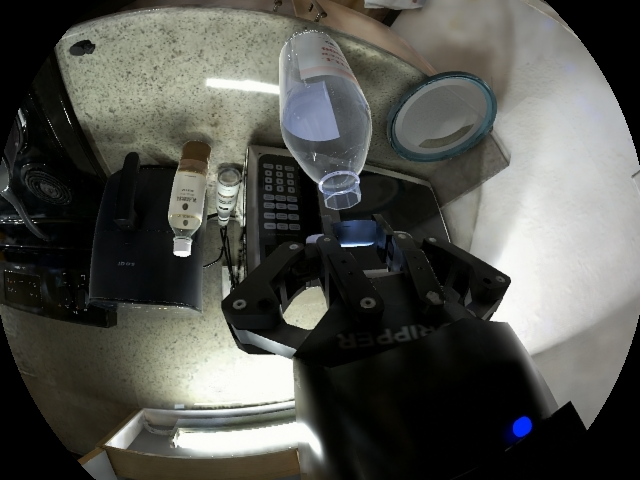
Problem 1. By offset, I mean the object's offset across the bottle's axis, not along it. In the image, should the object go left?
Yes
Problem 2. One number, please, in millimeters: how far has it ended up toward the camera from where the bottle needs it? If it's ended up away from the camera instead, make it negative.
-12 mm
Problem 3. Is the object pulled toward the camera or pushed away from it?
pushed
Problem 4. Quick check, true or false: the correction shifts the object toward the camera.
True
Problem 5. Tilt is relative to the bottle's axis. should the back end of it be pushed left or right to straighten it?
right
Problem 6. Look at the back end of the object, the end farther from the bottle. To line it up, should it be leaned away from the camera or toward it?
Toward it
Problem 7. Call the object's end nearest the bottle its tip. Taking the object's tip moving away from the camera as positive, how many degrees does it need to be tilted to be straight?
15°
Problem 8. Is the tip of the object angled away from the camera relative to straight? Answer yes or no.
no
